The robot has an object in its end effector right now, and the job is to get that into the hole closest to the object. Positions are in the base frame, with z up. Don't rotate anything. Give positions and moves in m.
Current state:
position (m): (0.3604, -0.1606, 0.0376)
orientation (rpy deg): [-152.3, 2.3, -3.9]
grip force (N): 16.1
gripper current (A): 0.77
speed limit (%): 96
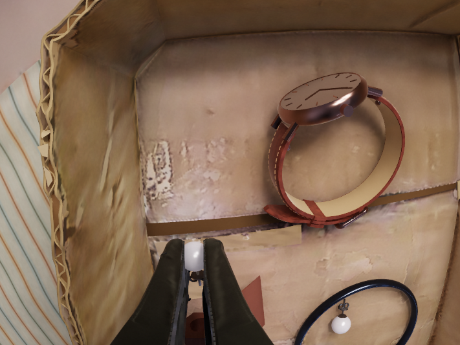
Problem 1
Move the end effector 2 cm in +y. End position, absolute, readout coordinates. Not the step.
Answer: (0.3604, -0.1406, 0.0376)
